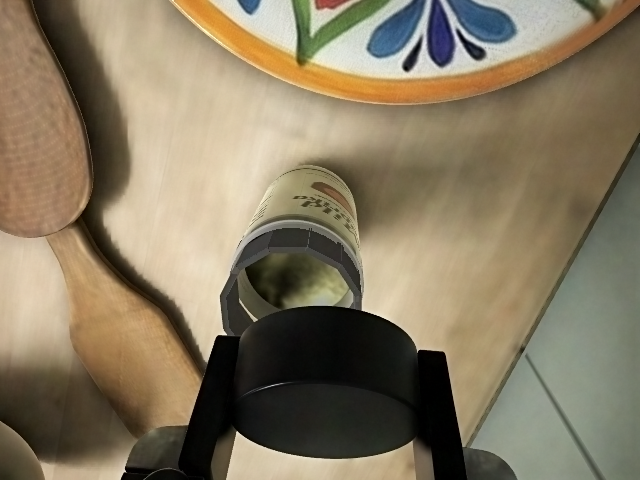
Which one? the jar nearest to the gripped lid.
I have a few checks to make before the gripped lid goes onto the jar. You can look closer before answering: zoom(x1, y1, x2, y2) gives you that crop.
zoom(150, 150, 480, 480)
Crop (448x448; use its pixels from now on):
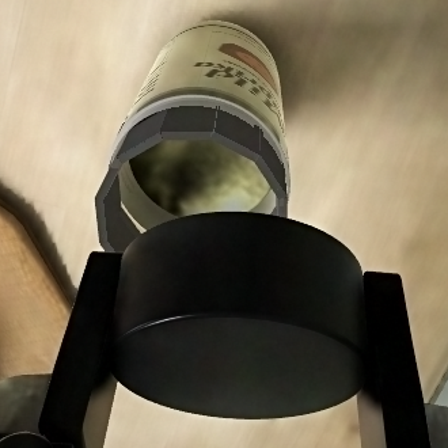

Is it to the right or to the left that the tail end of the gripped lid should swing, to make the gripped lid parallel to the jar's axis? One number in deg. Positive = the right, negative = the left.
-2

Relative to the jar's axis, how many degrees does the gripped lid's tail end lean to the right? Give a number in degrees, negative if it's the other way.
2

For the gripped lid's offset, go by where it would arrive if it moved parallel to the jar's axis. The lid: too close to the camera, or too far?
Too far

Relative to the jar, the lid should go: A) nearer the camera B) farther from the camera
A

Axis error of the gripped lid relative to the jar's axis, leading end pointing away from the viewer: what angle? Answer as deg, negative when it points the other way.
-27

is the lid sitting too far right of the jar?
yes

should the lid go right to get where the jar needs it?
no
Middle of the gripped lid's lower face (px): (241, 279)
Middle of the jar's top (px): (191, 220)
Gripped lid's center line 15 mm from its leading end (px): (239, 349)
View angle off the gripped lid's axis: 61°
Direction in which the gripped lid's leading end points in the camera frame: [0.04, -0.74, 0.67]
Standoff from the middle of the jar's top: 15 mm
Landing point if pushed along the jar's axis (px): (242, 241)
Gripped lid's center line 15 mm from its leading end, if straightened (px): (239, 325)
